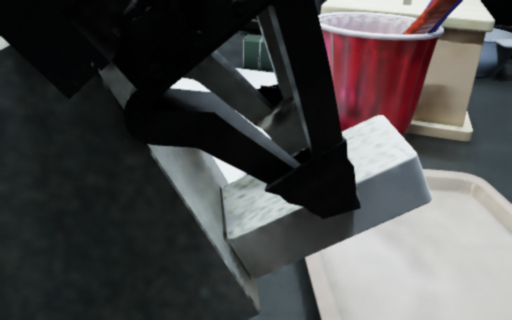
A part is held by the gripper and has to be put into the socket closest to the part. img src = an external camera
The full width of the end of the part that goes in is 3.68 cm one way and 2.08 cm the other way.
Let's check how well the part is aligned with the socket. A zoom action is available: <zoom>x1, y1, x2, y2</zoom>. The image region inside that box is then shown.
<zoom>180, 20, 480, 320</zoom>
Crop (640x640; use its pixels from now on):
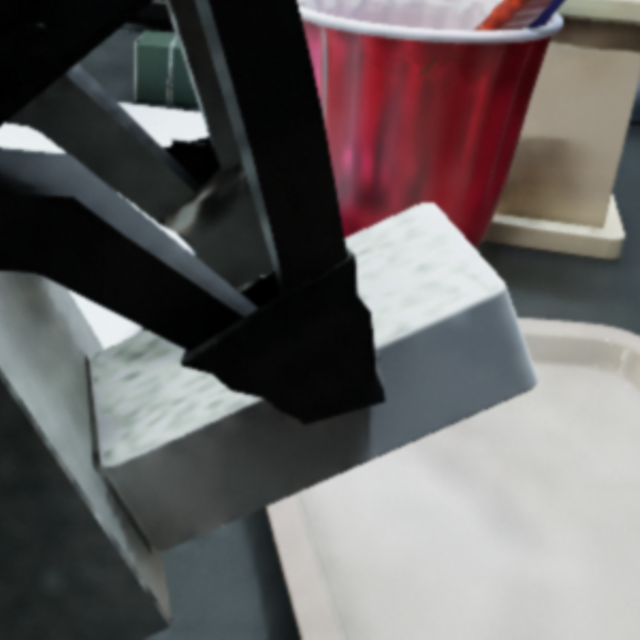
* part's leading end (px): (119, 450)
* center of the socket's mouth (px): (116, 448)
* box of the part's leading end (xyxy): [87, 356, 154, 556]
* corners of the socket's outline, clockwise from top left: (84, 353), (135, 433), (152, 556), (92, 467)
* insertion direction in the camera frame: [-0.89, 0.44, 0.12]
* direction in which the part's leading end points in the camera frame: [-0.90, 0.43, 0.11]

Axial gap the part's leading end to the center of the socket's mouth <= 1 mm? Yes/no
yes
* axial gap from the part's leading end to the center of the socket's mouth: 0.4 mm
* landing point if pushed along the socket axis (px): (117, 451)
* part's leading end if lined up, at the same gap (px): (118, 447)

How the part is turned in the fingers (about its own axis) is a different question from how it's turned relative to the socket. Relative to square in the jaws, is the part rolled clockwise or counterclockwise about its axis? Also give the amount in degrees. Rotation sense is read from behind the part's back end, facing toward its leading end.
2° counterclockwise

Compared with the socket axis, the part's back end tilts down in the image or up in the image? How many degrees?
1° down

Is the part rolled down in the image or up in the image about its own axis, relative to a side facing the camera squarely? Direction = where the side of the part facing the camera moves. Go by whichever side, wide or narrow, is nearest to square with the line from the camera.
down
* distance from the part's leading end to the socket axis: 0.6 mm
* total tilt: 1°
